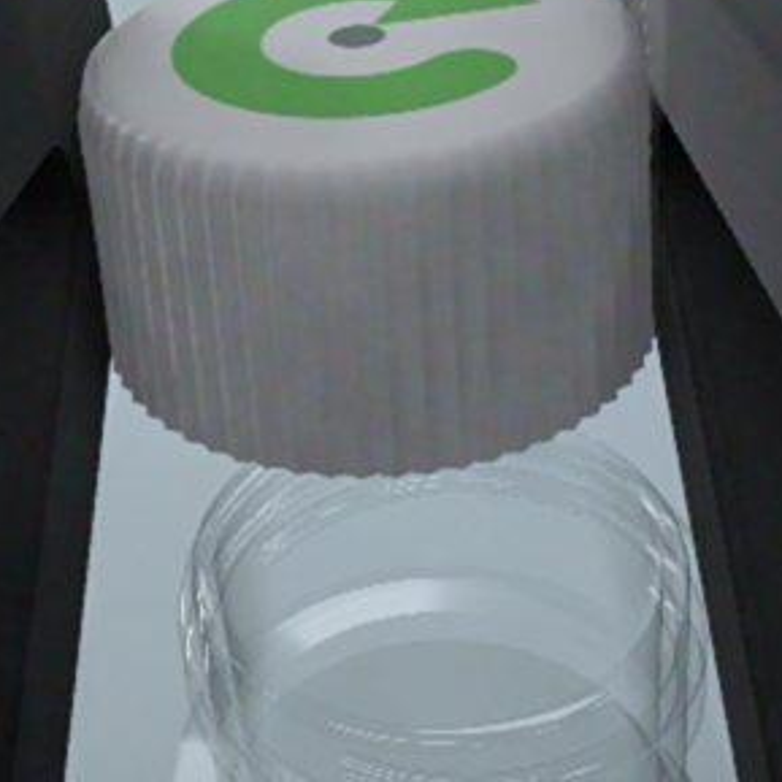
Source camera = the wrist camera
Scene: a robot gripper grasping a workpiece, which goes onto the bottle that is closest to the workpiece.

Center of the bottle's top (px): [433, 546]
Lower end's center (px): [378, 305]
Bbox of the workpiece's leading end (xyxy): [109, 177, 658, 478]
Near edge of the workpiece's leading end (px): [386, 478]
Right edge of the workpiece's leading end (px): [655, 290]
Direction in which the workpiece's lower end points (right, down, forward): [0.10, 0.93, 0.36]
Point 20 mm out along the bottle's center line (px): [414, 237]
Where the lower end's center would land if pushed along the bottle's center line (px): [388, 447]
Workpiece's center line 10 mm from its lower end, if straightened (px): [367, 154]

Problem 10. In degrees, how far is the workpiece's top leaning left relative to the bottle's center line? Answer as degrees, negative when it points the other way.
0

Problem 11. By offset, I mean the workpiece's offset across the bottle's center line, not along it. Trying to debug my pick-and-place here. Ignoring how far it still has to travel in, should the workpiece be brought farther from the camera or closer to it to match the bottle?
Closer

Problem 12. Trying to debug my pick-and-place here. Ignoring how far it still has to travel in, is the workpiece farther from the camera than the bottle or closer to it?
Farther

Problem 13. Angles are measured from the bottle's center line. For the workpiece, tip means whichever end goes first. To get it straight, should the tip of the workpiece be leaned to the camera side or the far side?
Lean it 2° to the far side.

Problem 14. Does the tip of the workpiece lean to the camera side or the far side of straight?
It leans to the camera side, by 2°.
